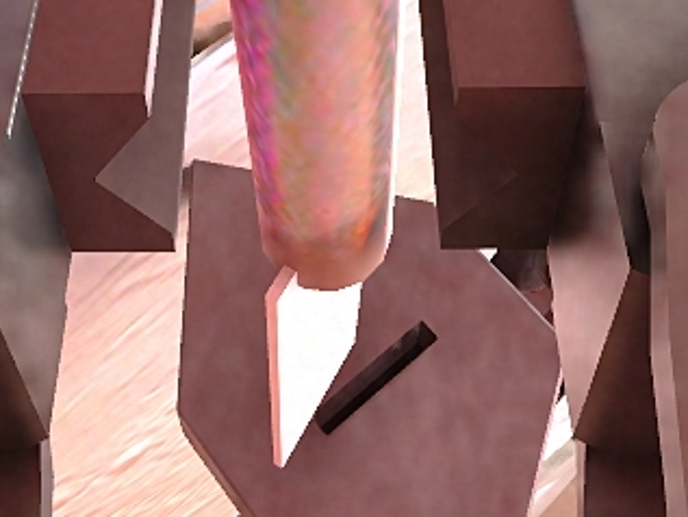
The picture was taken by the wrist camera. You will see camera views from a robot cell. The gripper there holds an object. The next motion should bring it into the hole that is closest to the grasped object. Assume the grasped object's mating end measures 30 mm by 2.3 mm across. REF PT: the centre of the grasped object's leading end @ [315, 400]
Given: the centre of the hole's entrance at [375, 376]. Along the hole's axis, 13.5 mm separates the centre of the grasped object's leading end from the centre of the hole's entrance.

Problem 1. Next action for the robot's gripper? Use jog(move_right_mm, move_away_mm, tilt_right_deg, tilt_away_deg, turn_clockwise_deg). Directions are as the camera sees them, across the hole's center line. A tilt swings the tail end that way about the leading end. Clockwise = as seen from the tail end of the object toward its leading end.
jog(12.7, 10.3, 0, 1, 19)
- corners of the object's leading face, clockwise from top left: [346, 336], [354, 340], [281, 468], [273, 463]
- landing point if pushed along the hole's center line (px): [315, 419]
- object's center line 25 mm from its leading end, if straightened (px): [314, 359]
